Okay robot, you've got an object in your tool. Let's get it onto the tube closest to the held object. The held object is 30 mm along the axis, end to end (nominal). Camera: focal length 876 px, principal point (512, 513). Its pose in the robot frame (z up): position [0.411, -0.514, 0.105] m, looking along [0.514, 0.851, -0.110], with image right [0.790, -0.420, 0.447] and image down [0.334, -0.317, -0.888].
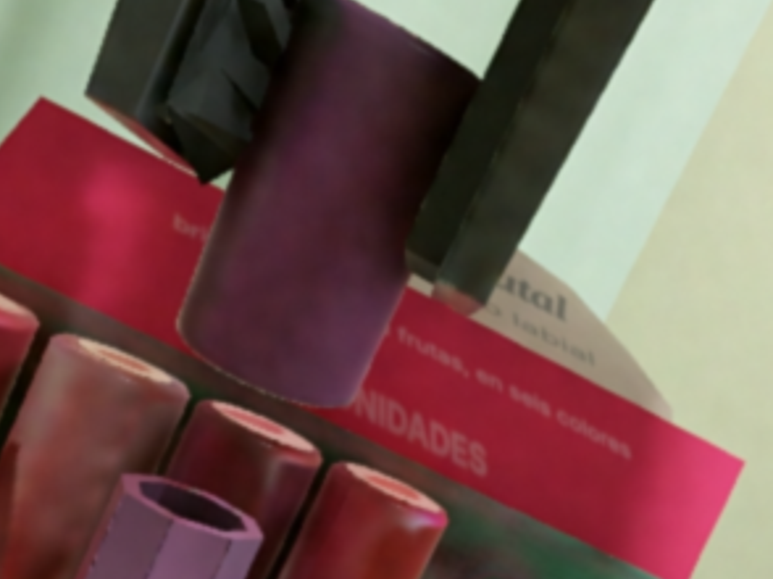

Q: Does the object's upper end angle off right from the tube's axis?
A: no
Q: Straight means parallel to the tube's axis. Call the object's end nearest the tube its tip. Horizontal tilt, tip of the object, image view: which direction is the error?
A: Right
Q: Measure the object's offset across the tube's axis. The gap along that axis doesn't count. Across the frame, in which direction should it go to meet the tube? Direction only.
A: left
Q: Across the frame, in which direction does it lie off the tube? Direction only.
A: right
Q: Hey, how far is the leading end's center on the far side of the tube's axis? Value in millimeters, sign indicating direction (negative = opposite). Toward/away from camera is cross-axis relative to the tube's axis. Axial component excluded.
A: 6
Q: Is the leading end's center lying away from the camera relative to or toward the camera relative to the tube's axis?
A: away
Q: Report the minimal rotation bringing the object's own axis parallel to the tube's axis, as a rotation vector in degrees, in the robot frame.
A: [-12, 5, 0]
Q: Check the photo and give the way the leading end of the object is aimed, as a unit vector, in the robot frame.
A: [0.08, 0.21, -0.98]
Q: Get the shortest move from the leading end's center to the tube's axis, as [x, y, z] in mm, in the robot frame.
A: [-2.0, -6.1, 0.0]
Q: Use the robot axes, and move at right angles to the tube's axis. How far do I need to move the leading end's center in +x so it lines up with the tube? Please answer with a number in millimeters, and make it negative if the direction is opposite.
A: -2
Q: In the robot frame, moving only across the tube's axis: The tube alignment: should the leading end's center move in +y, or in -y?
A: -y
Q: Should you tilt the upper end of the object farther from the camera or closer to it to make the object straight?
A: farther
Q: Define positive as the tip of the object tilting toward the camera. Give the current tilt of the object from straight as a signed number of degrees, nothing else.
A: -13
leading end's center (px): (267, 363)
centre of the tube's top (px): (194, 506)
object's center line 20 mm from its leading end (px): (354, 155)
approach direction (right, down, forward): [-0.45, 0.89, 0.11]
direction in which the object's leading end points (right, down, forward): [-0.46, 0.83, 0.32]
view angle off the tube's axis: 76°
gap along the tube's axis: 13 mm
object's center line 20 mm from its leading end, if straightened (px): (360, 161)
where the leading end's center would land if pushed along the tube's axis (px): (208, 493)
